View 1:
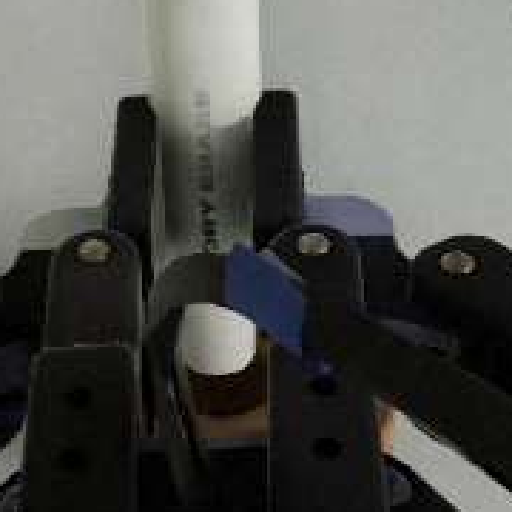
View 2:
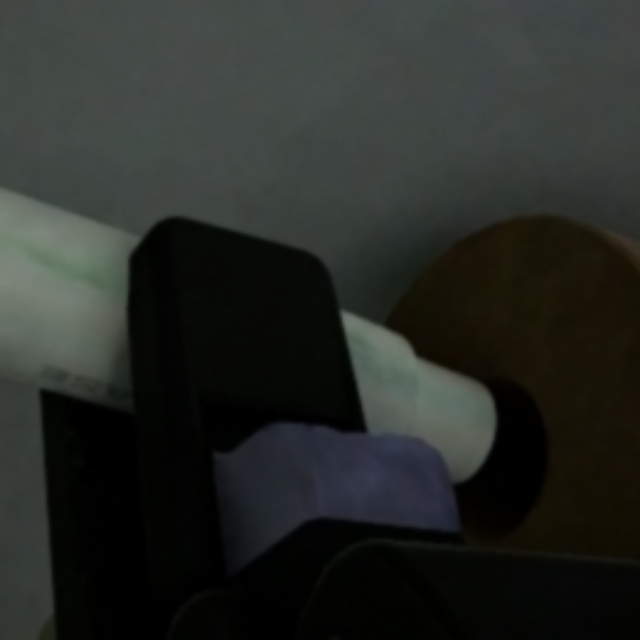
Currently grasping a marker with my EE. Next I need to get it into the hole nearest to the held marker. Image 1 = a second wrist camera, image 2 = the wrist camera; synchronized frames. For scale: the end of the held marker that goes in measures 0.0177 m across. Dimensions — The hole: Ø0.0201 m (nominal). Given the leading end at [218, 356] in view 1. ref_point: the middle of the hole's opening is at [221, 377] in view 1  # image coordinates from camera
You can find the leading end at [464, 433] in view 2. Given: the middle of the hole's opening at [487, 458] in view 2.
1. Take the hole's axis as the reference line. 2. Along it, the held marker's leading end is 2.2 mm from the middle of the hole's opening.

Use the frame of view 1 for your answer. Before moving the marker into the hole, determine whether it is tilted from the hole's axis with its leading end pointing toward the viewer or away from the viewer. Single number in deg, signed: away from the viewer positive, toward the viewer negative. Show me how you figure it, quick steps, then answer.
If it were straight, the marker would be seen about 49° from end-on
It's seen about 55° from end-on
Its back end leans 55 - 49 = 6° away from the viewer, so its leading end points toward the viewer
=> -6

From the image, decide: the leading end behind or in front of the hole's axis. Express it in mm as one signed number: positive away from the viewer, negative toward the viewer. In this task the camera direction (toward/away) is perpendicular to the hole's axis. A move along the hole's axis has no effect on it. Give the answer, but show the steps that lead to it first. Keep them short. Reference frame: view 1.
View 1: leading end at [218, 356], hole at [221, 377]
View 2: leading end at [464, 433], hole at [487, 458]
Let g be the gap along the axis, d the offset away from view 1's camera, and s the offset to the right in view 1
s ≈ -0.5 mm
In view 1 it looks 3.9 mm out along the axis: 0.74 g + 0.67 d = 3.9
In view 2 it looks -2.5 mm across the axis (down is positive): -0.81 d - 0.58 s = -2.5
Solving: g = 2.2 mm, d = 3.4 mm
=> 3.4

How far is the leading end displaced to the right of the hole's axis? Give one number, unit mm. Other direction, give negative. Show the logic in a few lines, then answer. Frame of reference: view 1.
Leading end at [218, 356], hole at [221, 377]
Gap along the axis ≈ 2.2 mm
Pushed straight in, it lands at [218, 365]
Its miss has a component of 2.7 px to the left
Scale that way ≈ 5.57 px/mm
Offset = 2.7 / 5.57 = 0.5 mm
=> -0.5
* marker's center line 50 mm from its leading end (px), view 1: [204, 99]
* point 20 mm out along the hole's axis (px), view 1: [217, 289]
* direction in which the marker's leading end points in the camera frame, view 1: [0.05, 0.88, 0.47]
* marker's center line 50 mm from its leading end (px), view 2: [95, 312]
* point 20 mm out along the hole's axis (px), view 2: [356, 432]
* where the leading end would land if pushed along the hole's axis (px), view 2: [477, 435]
